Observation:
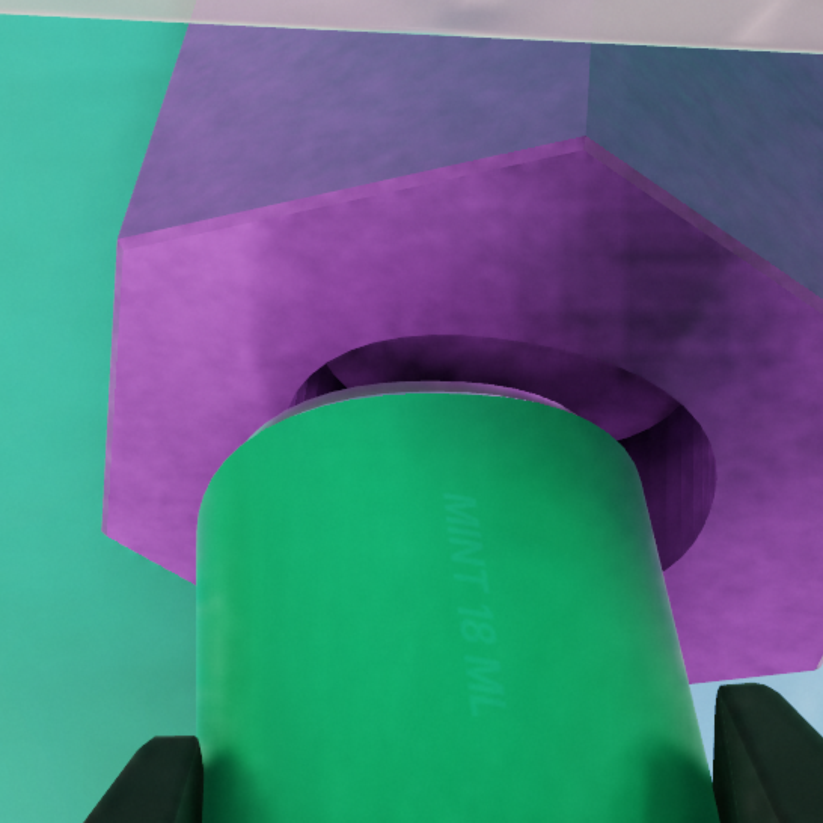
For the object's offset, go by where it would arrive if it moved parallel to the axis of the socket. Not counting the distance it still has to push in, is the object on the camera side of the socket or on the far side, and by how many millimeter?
On the camera side, 2.8 mm.
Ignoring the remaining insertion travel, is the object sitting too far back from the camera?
No.
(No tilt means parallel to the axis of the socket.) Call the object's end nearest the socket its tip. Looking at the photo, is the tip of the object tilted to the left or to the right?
To the left.
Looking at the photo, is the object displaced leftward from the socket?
Yes
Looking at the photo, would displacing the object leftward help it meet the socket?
No
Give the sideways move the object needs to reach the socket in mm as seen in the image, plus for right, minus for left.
+5.7 mm
